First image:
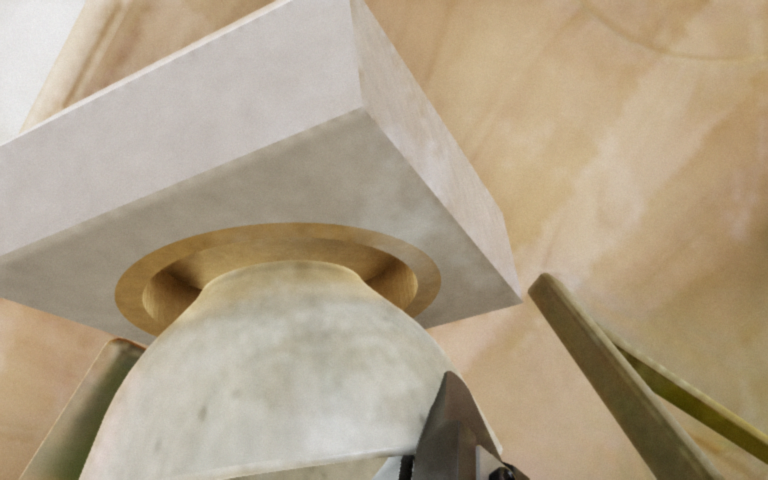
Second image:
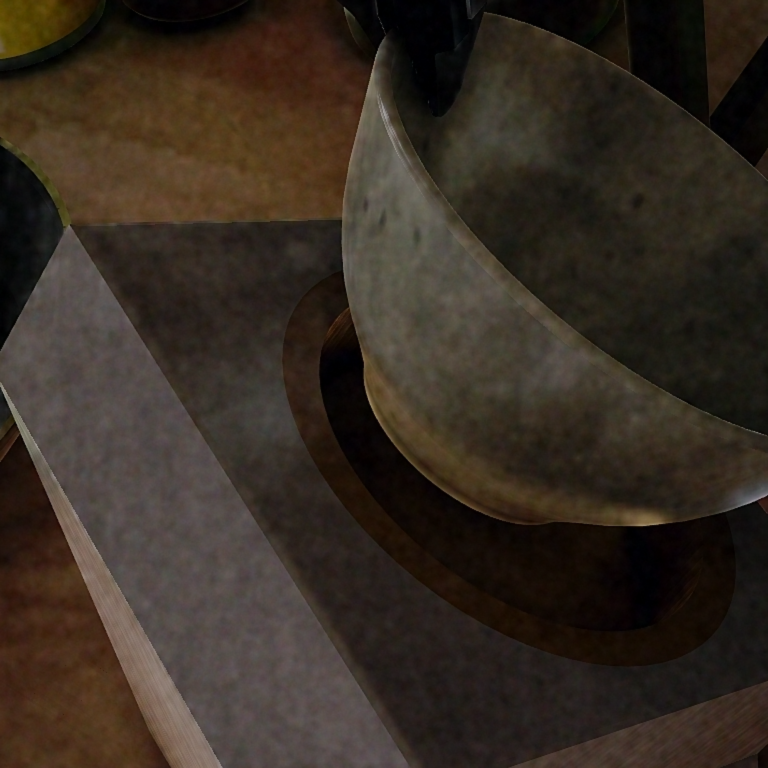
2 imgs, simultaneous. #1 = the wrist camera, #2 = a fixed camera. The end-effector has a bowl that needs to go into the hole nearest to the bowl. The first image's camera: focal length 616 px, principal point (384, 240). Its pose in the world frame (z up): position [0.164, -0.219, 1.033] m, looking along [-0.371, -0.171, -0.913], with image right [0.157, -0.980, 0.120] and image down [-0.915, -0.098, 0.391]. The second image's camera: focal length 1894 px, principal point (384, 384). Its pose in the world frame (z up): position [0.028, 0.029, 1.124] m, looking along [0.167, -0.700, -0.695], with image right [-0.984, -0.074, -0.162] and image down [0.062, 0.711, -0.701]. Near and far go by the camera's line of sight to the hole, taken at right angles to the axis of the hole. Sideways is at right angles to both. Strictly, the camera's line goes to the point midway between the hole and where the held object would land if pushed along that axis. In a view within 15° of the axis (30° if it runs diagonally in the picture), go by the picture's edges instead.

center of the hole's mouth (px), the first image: (285, 301)
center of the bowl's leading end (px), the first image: (283, 292)
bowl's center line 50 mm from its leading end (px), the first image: (296, 461)
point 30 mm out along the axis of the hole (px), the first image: (288, 392)
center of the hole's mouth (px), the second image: (517, 449)
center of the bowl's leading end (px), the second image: (471, 426)
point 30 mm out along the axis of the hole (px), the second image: (601, 345)
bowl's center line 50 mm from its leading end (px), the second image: (625, 242)
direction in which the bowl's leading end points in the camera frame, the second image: [-0.53, 0.67, 0.52]
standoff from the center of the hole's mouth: 2 mm
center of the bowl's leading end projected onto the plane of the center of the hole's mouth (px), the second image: (467, 432)
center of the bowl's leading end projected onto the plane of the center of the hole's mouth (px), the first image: (282, 287)
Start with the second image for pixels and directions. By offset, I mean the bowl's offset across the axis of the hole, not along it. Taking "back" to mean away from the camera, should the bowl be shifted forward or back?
back
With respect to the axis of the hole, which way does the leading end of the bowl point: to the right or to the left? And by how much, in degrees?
left, 2°
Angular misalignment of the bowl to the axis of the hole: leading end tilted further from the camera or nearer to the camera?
nearer
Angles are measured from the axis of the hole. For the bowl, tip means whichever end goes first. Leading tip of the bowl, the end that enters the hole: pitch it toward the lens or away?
Away
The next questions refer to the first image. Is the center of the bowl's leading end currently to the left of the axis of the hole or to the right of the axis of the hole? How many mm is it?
left, 1 mm
